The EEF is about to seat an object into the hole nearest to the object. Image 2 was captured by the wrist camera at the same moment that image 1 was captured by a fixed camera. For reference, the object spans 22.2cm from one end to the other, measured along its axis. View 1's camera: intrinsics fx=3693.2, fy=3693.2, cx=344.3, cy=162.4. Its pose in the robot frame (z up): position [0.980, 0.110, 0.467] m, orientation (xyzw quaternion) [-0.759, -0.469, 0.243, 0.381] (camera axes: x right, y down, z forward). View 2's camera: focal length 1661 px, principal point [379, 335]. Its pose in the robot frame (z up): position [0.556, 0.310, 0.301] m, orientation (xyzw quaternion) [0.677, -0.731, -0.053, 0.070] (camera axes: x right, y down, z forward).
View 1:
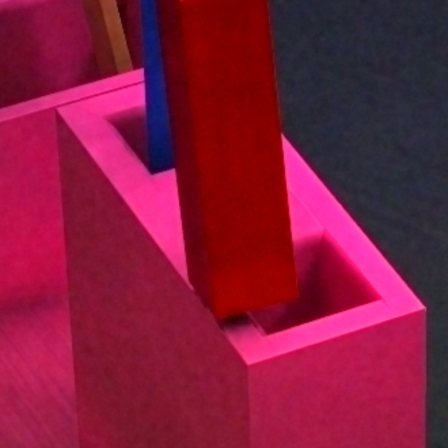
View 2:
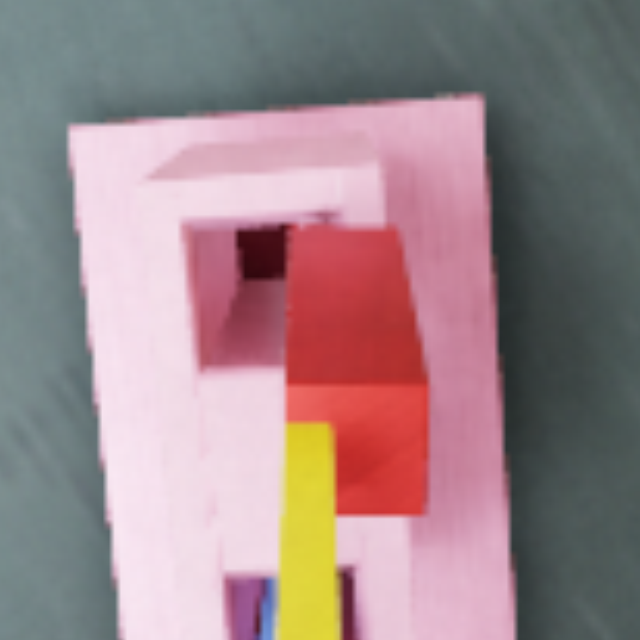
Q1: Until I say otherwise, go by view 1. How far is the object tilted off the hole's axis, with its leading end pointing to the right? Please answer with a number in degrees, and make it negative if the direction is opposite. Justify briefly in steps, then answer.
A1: Leading end at [243, 290]
30 mm back along its center line: [226, 135]
If it were straight, that would be at [238, 148]
The difference has a component of 12.0 px to the left
At about 5.98 px/mm, that's 12.0 / 5.98 = 2.0 mm
Its back end leans asin(2.0 / 30) = 4° that way, so its leading end points to the right
Final answer: 4
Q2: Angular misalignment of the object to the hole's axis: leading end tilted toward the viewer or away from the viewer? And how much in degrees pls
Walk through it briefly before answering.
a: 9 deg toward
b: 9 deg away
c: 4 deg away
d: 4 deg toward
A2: Leading end at [243, 290]
30 mm back along its center line: [226, 135]
If it were straight, that would be at [238, 148]
The difference has a component of 15.8 px away from the viewer
At about 3.51 px/mm, that's 15.8 / 3.51 = 4.5 mm
Its back end leans asin(4.5 / 30) = 9° that way, so its leading end points toward the viewer
Final answer: a
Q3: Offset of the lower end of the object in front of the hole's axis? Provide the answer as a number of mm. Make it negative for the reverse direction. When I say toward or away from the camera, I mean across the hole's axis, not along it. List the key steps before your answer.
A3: Leading end at [243, 290], hole at [294, 280]
Gap along the axis ≈ 3.1 mm
Pushed straight in, it lands at [243, 304]
Its miss has a component of 22.0 px toward the viewer
Scale that way ≈ 3.59 px/mm
Offset = 22.0 / 3.59 = 6.1 mm
Final answer: 6.1
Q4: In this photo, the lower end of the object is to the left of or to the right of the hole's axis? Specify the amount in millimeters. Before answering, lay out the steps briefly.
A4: Leading end at [243, 290], hole at [294, 280]
Gap along the axis ≈ 3.1 mm
Pushed straight in, it lands at [243, 304]
Its miss has a component of 51.2 px to the left
Scale that way ≈ 5.79 px/mm
Offset = 51.2 / 5.79 = 8.8 mm
Final answer: Left, 8.8 mm
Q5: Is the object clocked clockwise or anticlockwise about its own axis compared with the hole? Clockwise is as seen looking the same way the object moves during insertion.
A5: Clockwise
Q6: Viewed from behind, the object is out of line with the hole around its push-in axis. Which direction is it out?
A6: Clockwise
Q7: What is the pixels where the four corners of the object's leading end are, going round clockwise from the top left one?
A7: [188, 281], [269, 260], [299, 298], [216, 320]
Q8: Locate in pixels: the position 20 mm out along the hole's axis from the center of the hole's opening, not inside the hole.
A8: [291, 188]
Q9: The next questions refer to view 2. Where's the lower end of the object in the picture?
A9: [343, 278]
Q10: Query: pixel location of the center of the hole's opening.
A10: [269, 294]
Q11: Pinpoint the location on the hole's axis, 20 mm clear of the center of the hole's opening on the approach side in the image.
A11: [263, 317]
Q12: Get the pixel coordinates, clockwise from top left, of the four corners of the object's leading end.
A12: [289, 224], [399, 226], [396, 330], [288, 329]
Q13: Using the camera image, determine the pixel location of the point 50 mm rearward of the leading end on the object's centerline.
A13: [353, 414]
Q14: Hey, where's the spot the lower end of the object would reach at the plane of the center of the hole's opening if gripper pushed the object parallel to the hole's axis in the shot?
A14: [343, 275]
